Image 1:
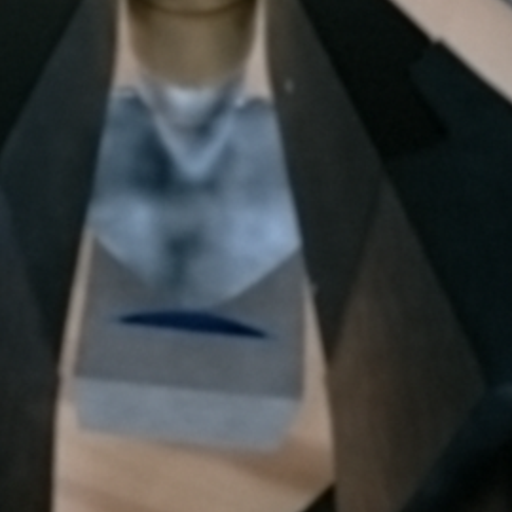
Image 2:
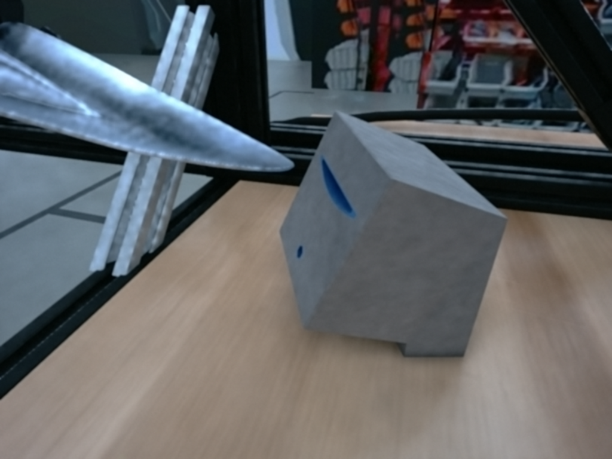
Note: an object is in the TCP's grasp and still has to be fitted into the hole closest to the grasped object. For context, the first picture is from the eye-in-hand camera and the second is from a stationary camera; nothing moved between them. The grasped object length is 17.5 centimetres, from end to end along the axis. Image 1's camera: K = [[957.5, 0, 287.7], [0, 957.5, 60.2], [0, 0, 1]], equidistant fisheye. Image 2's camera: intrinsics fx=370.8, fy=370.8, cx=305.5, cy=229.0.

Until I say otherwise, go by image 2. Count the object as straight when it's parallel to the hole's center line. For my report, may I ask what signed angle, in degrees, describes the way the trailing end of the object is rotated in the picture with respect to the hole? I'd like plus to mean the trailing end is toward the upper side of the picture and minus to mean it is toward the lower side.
-2°

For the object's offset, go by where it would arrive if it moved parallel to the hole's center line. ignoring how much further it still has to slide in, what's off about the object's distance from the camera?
it's too close

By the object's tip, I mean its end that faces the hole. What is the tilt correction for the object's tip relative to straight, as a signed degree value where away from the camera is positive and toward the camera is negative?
-5°

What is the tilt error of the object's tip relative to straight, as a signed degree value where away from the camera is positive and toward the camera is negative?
+5°

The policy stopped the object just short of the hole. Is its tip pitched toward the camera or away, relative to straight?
Its tip is pitched away from the camera.

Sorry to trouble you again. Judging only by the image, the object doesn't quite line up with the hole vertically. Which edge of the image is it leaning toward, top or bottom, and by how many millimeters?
Top, 3 mm

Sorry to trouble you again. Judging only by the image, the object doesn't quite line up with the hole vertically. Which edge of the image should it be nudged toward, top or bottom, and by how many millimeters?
Bottom, 3 mm
